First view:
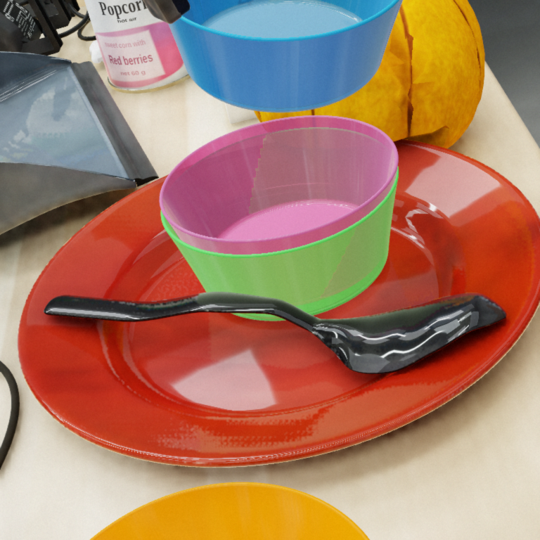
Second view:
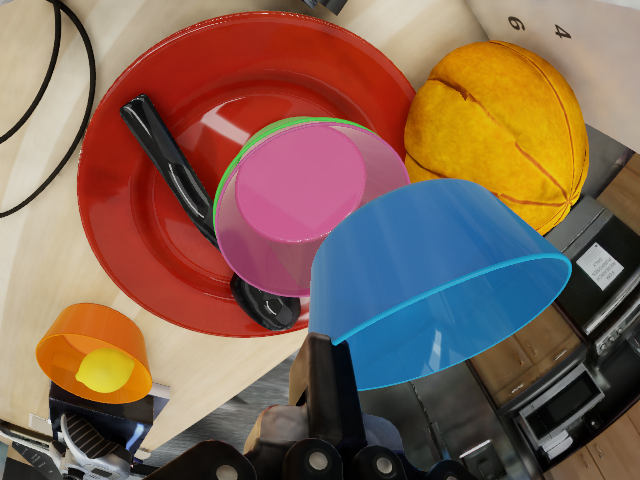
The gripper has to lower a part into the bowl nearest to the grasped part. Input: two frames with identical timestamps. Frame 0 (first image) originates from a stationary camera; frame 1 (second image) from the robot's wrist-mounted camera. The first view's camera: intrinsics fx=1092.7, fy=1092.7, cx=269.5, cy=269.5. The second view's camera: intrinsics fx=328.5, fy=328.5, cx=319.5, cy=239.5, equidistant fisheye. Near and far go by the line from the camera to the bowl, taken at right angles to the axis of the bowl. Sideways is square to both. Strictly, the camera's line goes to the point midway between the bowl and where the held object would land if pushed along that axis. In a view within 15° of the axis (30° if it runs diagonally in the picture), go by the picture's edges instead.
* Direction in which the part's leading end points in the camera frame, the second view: [-0.21, -0.77, 0.61]
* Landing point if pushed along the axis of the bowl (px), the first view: (301, 140)
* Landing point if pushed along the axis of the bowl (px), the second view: (372, 202)
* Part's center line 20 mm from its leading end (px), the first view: (282, 20)
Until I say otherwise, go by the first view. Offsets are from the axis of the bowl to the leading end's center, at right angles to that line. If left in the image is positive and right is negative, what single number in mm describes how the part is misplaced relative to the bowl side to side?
-15.1 mm
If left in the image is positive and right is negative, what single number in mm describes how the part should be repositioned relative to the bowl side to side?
+15.1 mm
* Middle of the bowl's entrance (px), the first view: (277, 174)
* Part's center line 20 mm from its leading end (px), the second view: (424, 286)
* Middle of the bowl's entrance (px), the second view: (320, 222)
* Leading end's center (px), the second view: (408, 251)
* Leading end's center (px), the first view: (283, 55)
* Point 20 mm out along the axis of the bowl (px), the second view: (329, 243)
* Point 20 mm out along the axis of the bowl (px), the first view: (269, 138)
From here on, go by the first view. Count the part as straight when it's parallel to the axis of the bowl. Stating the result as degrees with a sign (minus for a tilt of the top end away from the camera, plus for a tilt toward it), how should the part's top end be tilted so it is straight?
-11°
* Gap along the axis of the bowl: 47.4 mm
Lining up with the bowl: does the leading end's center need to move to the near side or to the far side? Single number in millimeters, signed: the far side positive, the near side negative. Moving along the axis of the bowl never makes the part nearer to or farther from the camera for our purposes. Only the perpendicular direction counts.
-29.1
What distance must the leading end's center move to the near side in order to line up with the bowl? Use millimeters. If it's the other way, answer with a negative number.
+29.1
